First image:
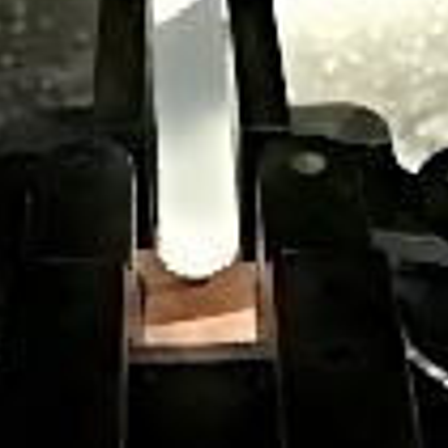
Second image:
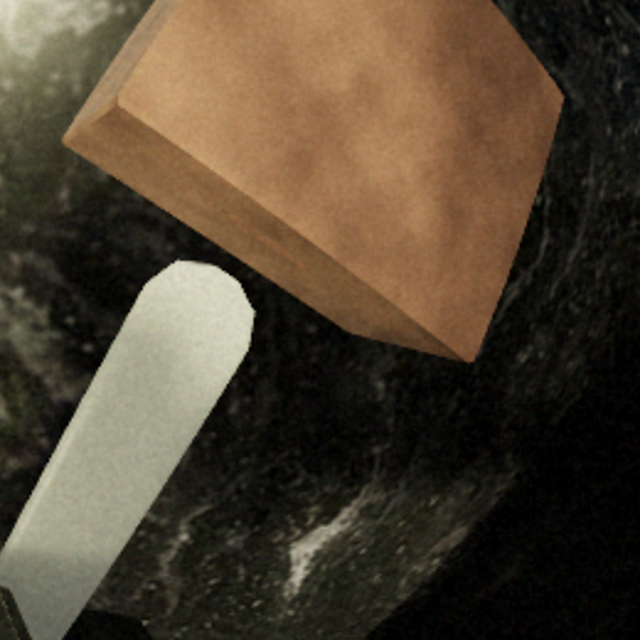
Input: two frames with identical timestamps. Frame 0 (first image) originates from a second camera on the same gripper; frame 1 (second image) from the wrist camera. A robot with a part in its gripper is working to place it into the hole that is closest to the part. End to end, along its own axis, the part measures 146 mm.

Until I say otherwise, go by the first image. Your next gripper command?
Shift the part 5.7 mm left and 3.5 mm to the far side. Then slide it straight in.

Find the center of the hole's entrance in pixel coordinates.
(169, 287)

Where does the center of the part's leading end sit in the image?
(202, 272)

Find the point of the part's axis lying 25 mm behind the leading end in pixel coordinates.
(193, 159)

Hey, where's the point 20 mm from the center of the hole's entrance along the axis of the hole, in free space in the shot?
(160, 202)

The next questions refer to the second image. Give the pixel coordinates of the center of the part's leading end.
(223, 272)

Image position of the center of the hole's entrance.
(271, 243)

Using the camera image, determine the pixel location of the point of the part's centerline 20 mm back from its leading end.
(125, 451)

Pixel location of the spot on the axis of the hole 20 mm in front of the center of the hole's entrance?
(184, 405)

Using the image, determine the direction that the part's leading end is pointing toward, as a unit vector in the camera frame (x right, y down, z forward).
[0.48, -0.87, 0.14]

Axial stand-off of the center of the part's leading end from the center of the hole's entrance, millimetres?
6.4 mm

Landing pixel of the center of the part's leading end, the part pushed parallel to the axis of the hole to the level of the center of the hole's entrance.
(253, 217)

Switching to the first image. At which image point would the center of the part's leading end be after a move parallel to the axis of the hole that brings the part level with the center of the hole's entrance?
(204, 298)

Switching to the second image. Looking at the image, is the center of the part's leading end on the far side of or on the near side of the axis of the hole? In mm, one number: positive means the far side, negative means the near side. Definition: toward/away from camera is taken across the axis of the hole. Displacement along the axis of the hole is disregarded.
-6.0
